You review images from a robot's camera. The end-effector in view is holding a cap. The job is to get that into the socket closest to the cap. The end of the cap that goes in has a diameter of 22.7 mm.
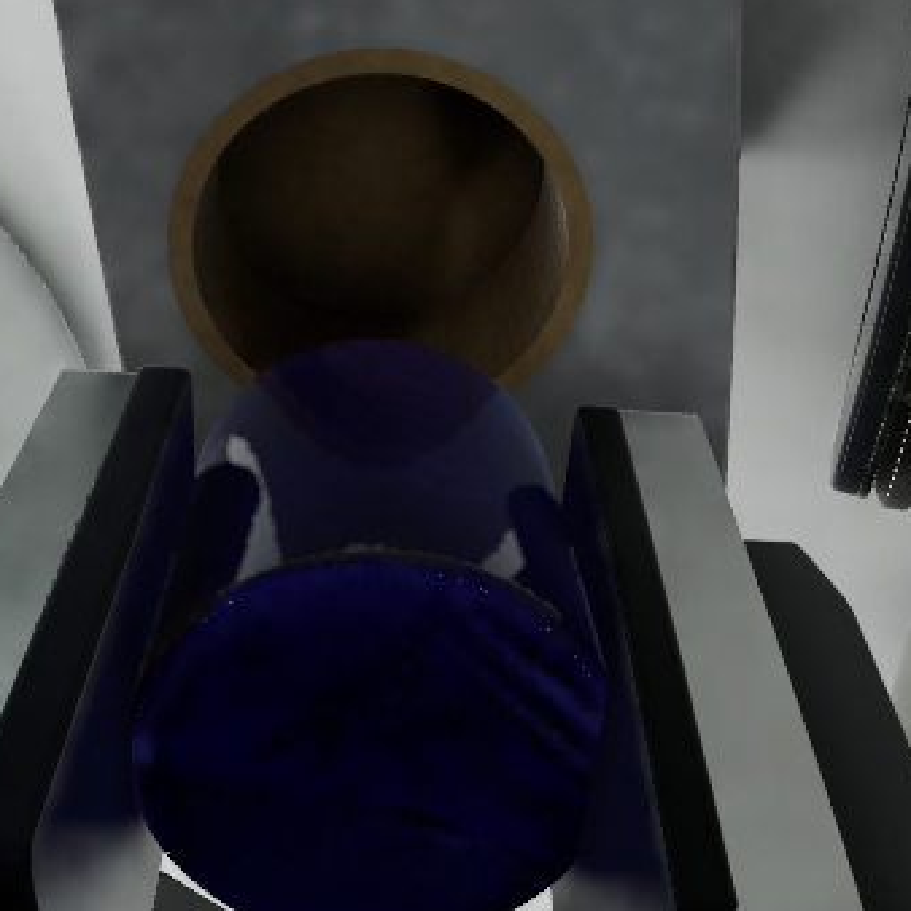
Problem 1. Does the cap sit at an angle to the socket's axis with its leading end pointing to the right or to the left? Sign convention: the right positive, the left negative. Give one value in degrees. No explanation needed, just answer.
0
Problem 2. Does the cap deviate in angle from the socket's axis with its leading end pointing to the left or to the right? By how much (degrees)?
0°
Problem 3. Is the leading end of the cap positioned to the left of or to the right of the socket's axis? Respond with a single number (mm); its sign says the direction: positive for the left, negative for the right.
0.3
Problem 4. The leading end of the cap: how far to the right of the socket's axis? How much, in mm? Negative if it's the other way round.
-0.3
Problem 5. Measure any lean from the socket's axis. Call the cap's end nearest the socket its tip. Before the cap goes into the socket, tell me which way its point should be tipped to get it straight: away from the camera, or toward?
Toward
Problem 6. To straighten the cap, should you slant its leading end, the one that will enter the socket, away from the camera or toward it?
toward
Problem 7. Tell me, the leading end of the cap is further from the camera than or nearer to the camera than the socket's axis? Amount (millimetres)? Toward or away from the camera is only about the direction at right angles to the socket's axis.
9.0 mm further
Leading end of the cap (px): [372, 503]
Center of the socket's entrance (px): [379, 253]
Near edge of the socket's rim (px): [382, 73]
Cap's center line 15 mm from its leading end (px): [373, 636]
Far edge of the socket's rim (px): [378, 414]
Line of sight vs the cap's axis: 28°
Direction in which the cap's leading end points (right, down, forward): [-0.05, -0.41, 0.91]
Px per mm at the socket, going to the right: 14.4
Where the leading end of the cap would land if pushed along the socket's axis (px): [373, 366]
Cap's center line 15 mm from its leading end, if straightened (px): [371, 665]
